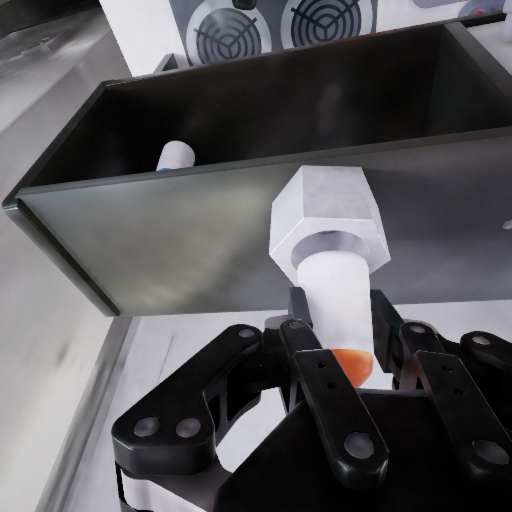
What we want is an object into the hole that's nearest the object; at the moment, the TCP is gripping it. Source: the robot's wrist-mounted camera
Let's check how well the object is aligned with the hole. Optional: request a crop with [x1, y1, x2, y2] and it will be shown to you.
[220, 160, 430, 370]
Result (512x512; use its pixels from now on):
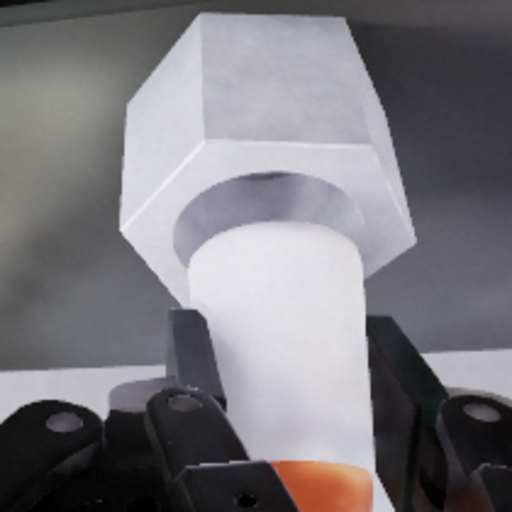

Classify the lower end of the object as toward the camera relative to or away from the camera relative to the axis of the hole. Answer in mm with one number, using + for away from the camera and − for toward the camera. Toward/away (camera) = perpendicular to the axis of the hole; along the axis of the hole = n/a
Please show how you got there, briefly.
Leading end at [272, 255], hole at [266, 238]
Gap along the axis ≈ 4.4 mm
Pushed straight in, it lands at [270, 239]
Its miss has a component of 1.3 px away from the camera
Scale that way ≈ 3.06 px/mm
Offset = 1.3 / 3.06 = 0.4 mm
So: 0.4

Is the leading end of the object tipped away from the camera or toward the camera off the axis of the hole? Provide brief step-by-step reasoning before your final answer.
If it were straight, the object would be seen about 51° from end-on
It's seen about 64° from end-on
Its tail end leans 64 - 51 = 13° away from the camera, so its leading end points toward the camera
So: toward
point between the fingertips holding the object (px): [274, 357]
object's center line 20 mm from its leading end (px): [279, 346]
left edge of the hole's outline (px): [173, 246]
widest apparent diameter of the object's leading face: 164 px
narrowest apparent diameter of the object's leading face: 70 px
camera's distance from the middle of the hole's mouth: 18.1 cm
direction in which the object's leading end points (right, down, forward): [0.03, -0.89, 0.46]
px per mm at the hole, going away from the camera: 3.1
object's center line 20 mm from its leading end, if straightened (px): [279, 335]
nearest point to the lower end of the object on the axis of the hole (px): [268, 254]
